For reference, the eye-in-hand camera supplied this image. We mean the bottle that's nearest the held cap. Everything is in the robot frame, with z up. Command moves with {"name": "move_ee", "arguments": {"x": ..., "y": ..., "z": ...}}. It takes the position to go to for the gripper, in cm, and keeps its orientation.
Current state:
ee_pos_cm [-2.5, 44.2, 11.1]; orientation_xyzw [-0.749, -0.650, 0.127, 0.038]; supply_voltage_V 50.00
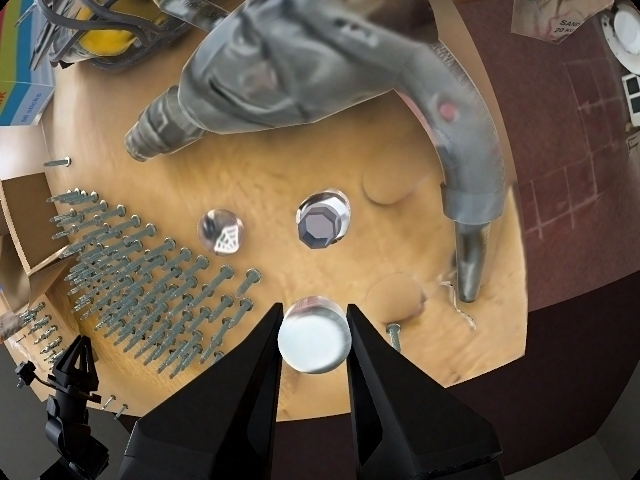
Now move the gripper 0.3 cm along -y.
{"name": "move_ee", "arguments": {"x": -2.5, "y": 43.9, "z": 11.1}}
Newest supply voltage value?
50.00 V
